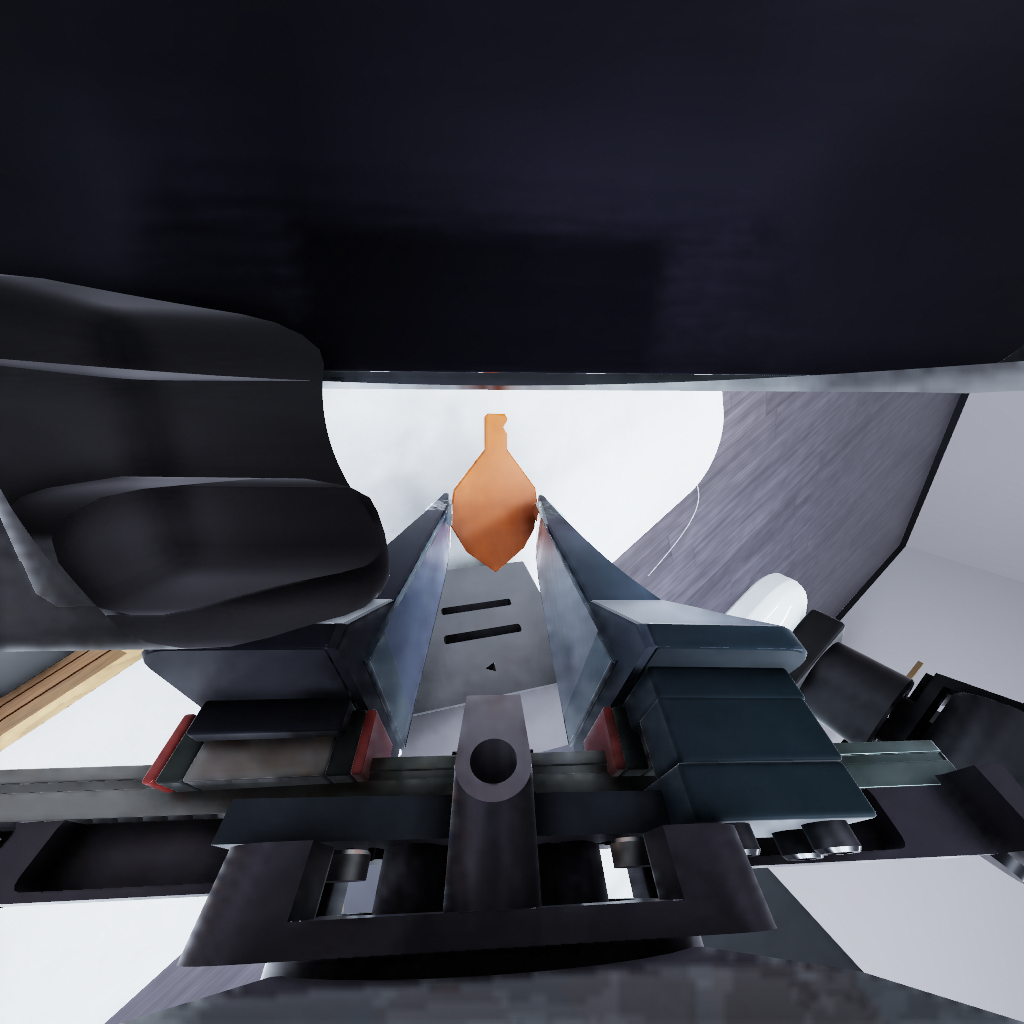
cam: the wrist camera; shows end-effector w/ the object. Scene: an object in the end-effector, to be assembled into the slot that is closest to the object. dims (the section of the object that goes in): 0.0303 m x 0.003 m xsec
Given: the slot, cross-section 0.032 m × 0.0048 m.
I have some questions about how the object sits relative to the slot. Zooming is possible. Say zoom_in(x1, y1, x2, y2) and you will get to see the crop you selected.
zoom_in(340, 380, 650, 690)
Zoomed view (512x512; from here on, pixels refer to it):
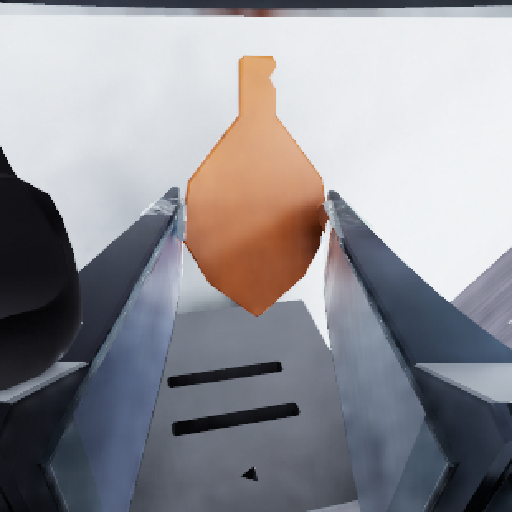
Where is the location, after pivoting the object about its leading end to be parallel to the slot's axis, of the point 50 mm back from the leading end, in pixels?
(258, 97)
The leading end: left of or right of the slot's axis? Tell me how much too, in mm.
right, 4.6 mm
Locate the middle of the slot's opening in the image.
(237, 418)
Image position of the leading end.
(256, 314)
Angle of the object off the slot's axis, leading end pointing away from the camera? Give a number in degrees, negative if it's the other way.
-12.3
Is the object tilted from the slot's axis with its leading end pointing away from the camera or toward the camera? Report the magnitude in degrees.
toward, 12.3°
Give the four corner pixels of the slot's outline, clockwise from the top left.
(171, 422), (296, 401), (301, 414), (172, 437)
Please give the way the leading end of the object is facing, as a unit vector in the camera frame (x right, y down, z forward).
[-0.01, 0.98, 0.19]
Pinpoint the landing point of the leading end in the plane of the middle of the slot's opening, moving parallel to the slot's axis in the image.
(255, 413)
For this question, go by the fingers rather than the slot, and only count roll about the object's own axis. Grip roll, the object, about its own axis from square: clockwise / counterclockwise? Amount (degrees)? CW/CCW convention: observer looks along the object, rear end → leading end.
counterclockwise, 12.1°
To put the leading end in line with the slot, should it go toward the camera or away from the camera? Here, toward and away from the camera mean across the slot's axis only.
toward
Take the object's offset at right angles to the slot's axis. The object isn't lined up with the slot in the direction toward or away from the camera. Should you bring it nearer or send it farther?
Nearer
